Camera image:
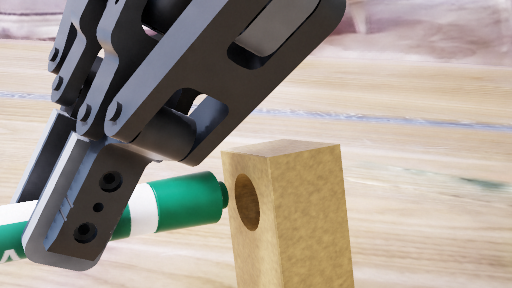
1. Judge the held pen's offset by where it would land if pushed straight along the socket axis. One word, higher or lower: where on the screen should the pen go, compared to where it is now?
lower
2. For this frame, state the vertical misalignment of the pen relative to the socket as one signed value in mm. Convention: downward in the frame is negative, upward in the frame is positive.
+4.4 mm
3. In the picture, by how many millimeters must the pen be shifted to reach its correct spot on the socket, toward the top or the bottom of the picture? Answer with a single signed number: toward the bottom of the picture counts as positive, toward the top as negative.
+4.4 mm
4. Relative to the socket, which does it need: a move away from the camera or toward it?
toward
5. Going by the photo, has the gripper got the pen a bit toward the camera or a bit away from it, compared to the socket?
A bit away from the camera, 3.8 mm.
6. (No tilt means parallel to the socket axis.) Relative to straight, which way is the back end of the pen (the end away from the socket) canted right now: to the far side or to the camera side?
Camera side
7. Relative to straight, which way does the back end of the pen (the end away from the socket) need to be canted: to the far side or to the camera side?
Far side
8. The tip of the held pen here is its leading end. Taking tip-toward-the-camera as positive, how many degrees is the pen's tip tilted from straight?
-5 degrees
